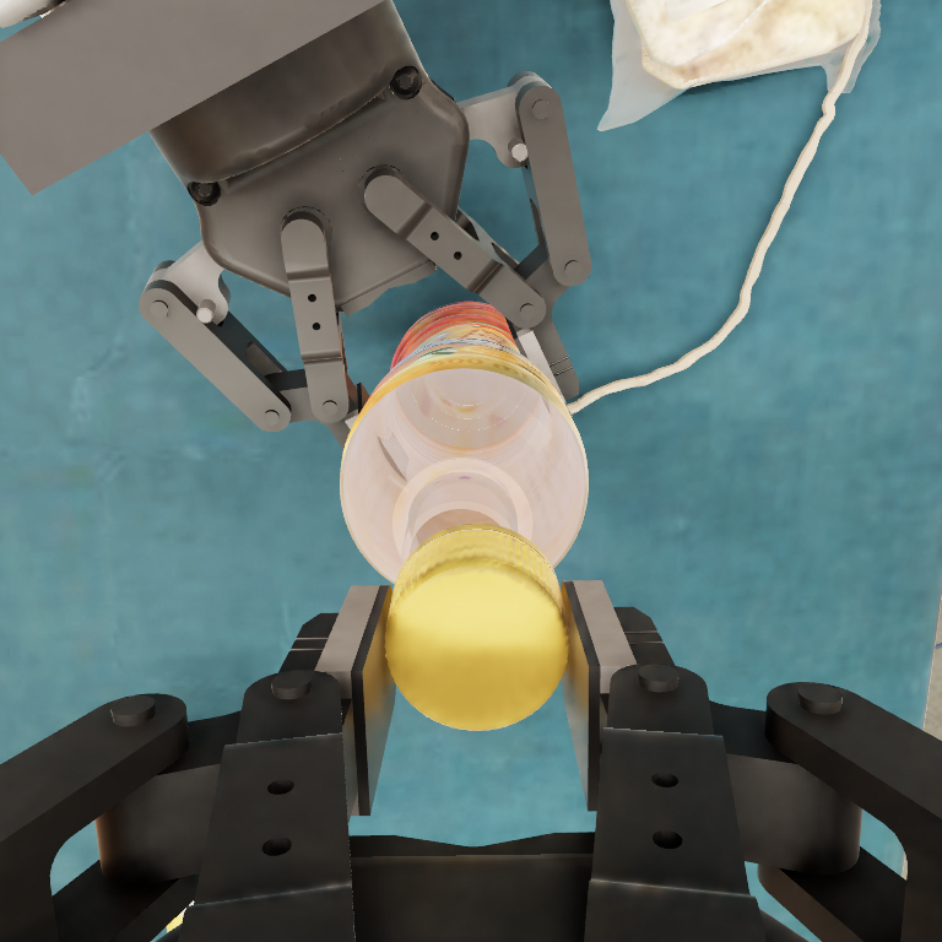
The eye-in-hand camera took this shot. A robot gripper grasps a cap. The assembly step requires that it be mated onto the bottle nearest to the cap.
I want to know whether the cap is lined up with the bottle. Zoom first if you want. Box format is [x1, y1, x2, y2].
[290, 420, 620, 750]
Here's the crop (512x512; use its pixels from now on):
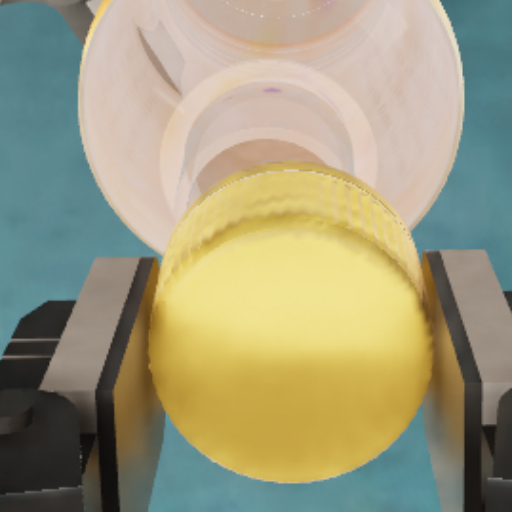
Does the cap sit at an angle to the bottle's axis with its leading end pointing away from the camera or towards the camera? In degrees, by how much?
Away, 4.0°
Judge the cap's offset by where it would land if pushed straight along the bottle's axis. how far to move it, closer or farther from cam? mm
farther, 2 mm
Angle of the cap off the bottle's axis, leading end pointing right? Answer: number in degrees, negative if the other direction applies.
-0.5
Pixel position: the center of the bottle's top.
x=266, y=215
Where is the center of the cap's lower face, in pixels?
x=290, y=286
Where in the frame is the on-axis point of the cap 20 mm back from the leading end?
x=291, y=355
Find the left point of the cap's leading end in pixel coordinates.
x=160, y=281
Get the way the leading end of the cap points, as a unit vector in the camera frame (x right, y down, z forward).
[0.00, -0.21, 0.98]
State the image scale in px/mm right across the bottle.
7.4
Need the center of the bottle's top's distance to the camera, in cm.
19.0 cm
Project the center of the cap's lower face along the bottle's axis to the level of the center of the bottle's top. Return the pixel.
x=292, y=203
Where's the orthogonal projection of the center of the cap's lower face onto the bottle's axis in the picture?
x=260, y=300
